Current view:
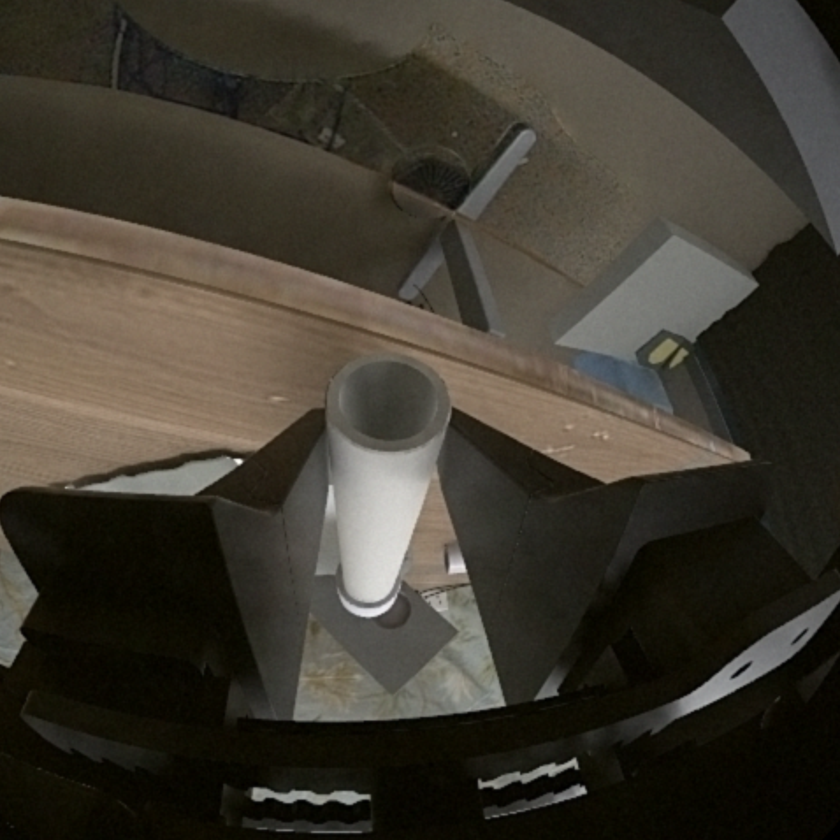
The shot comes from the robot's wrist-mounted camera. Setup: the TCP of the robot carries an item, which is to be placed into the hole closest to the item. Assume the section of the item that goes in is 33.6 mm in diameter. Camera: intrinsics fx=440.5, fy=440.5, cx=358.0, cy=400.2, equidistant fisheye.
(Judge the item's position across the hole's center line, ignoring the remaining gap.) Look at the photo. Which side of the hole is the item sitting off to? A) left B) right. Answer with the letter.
A
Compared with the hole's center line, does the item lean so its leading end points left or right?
left
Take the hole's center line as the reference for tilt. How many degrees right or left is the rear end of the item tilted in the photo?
6° right.
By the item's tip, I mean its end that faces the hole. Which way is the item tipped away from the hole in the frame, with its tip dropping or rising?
dropping
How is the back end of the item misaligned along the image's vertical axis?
Tilted up
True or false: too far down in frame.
False
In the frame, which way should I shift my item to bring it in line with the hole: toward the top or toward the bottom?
bottom
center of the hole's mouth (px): [390, 609]
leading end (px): [367, 588]
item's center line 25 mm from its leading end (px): [368, 579]
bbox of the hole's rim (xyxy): [369, 589, 411, 629]
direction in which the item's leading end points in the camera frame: [0.00, 0.59, 0.80]
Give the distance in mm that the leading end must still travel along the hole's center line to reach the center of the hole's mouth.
Can't tell exactly when looking along the axis: probably 92 to 131 mm. A look from the side would settle it.
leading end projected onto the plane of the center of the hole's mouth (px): [379, 605]
